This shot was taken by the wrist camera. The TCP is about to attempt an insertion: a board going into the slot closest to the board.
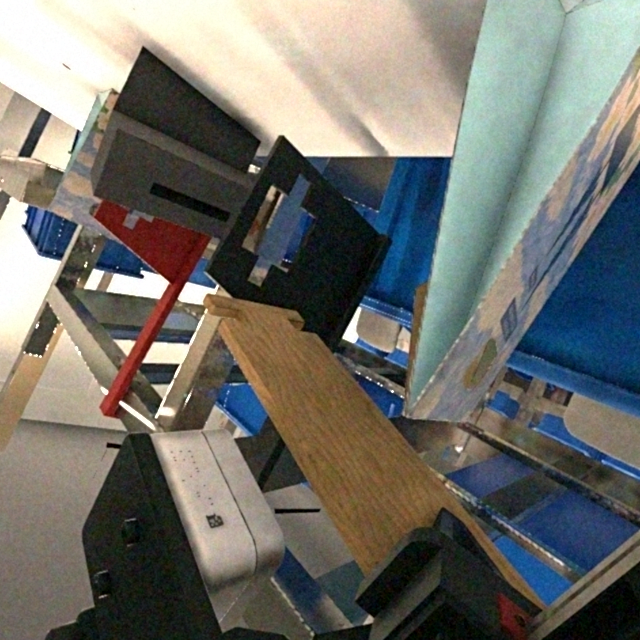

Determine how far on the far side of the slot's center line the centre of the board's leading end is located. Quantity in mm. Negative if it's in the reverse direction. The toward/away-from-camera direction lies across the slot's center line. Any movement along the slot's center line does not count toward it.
-4.4

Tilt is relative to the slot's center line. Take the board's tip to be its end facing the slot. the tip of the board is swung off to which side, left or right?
left

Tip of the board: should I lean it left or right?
Right.
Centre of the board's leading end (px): (252, 306)
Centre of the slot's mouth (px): (192, 203)
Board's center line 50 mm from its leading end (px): (290, 357)
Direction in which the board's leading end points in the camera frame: [-0.52, -0.58, 0.63]
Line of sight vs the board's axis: 44°
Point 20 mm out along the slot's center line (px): (197, 214)
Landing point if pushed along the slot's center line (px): (198, 196)
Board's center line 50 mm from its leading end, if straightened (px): (280, 363)
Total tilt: 7°
